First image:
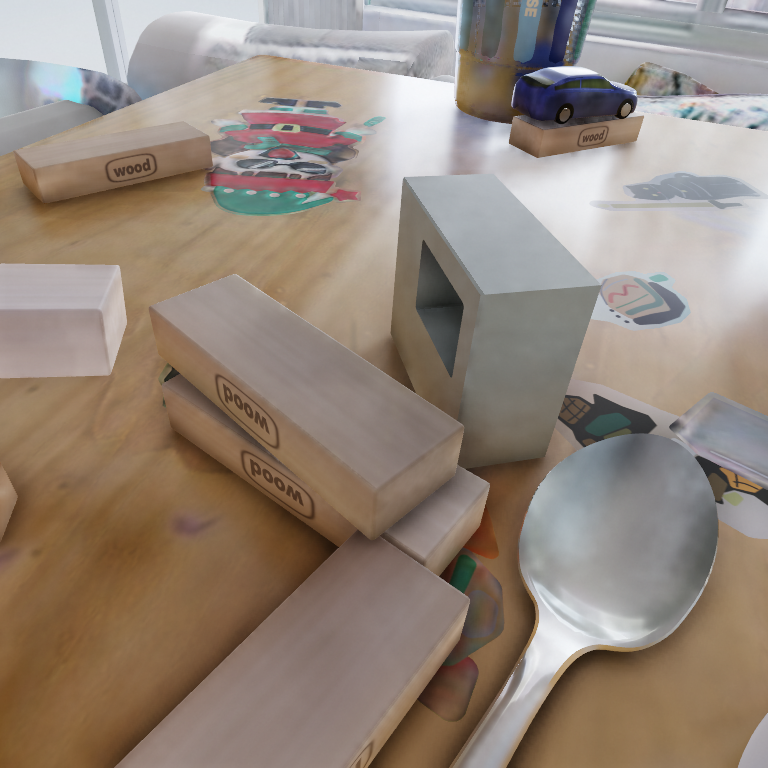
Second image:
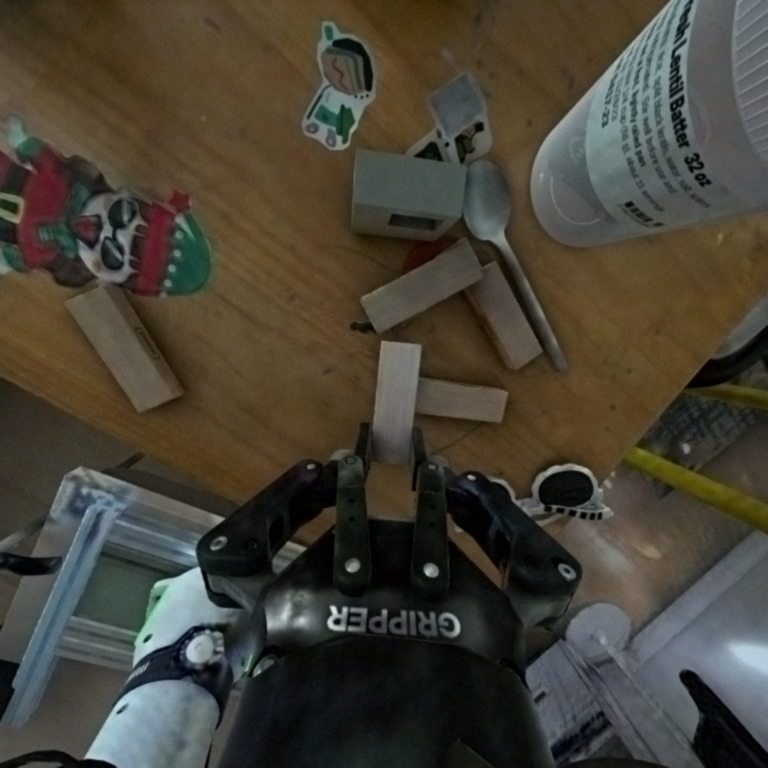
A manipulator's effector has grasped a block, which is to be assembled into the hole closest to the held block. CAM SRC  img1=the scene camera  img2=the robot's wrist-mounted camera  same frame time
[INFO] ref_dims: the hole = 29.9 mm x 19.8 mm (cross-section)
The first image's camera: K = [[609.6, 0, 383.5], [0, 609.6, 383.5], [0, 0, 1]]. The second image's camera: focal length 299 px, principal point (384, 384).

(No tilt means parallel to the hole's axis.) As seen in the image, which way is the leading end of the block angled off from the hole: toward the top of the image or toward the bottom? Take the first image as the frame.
bottom
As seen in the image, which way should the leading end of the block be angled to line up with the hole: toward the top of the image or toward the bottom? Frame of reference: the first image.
top
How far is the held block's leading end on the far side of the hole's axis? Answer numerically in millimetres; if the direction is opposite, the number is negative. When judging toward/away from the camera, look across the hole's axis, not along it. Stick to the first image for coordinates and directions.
+0.8
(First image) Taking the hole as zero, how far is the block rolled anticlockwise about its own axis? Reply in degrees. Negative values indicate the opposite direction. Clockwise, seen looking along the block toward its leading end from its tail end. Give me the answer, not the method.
+9
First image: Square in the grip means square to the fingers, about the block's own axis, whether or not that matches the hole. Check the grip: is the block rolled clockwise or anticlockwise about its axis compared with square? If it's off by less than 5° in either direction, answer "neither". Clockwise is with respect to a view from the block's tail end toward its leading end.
neither
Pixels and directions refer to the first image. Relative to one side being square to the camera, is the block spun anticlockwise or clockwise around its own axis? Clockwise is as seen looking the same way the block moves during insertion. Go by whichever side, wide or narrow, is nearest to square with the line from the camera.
Clockwise
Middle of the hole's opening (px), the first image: (436, 306)
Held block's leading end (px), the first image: (115, 317)
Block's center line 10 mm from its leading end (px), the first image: (63, 317)
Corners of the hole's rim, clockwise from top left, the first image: (422, 238), (464, 304), (451, 379), (415, 307)
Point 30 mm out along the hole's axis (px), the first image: (308, 317)
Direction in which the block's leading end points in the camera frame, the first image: [0.97, -0.03, 0.23]
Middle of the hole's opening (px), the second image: (414, 222)
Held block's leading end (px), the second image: (401, 342)
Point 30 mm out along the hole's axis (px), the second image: (410, 276)
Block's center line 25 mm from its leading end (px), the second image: (397, 382)
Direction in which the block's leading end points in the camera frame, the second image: [0.10, -0.99, -0.12]
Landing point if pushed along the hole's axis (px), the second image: (411, 221)
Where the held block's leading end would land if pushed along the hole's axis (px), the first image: (434, 292)
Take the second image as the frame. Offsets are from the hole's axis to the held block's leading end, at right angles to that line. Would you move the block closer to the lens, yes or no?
No
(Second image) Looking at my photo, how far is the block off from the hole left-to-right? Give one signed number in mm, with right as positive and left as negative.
-2.0 mm
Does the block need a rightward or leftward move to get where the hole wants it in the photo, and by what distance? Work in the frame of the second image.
Rightward, 2.0 mm
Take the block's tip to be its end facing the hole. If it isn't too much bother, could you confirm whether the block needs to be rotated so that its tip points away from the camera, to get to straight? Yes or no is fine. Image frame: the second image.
No
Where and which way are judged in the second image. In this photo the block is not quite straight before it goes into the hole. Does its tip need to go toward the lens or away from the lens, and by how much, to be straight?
Toward the lens, 4°
